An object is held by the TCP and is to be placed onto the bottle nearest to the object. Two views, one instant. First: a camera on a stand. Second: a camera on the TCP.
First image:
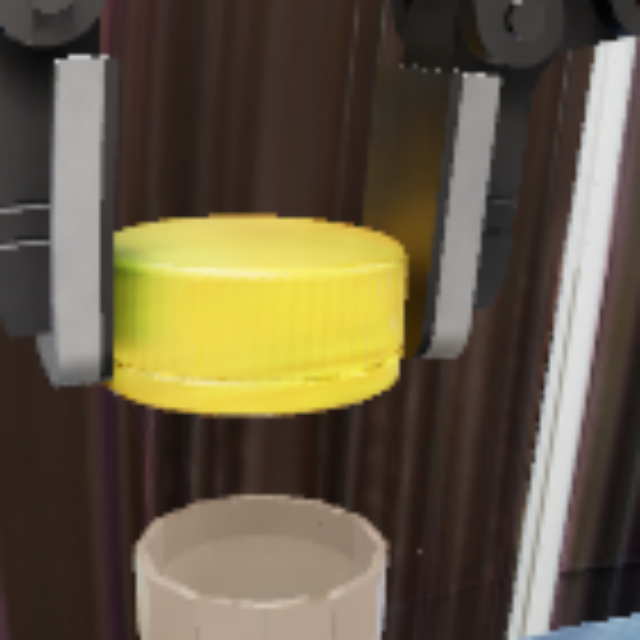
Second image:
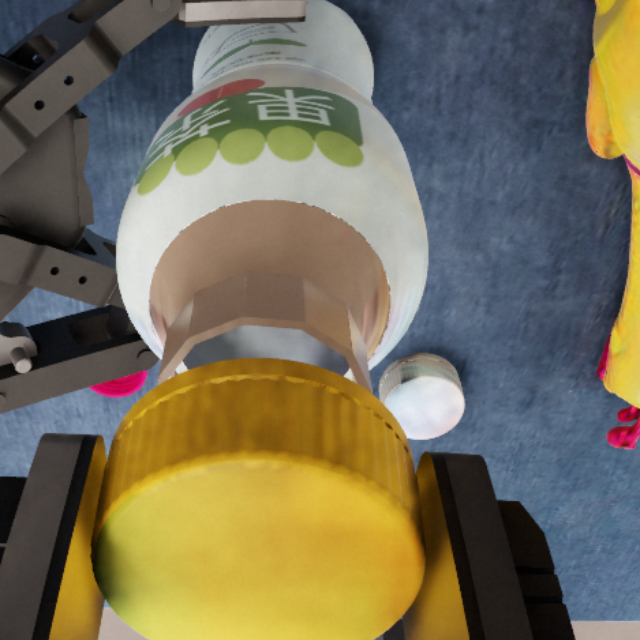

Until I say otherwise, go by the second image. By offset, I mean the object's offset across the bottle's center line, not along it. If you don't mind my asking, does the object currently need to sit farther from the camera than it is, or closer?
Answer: farther
